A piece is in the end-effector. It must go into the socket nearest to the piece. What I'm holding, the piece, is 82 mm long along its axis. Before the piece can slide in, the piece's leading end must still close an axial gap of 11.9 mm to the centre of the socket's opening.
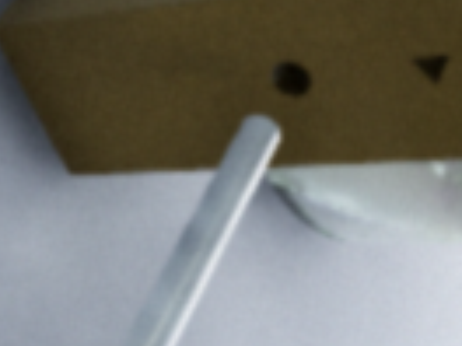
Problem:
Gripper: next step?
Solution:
It's lined up and straight, so guide it straight in.

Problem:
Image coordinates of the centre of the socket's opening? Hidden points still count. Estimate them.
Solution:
(290, 79)

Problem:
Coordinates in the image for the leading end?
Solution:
(261, 130)

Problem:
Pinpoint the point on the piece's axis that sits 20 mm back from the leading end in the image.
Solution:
(211, 224)

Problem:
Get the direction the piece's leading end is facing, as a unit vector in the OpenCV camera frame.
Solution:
[0.39, -0.76, 0.52]

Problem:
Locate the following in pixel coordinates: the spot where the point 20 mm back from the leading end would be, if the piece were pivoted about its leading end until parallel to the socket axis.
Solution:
(208, 224)

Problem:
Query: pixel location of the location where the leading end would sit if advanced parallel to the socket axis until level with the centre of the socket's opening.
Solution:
(289, 80)

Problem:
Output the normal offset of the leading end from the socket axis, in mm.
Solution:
0.4
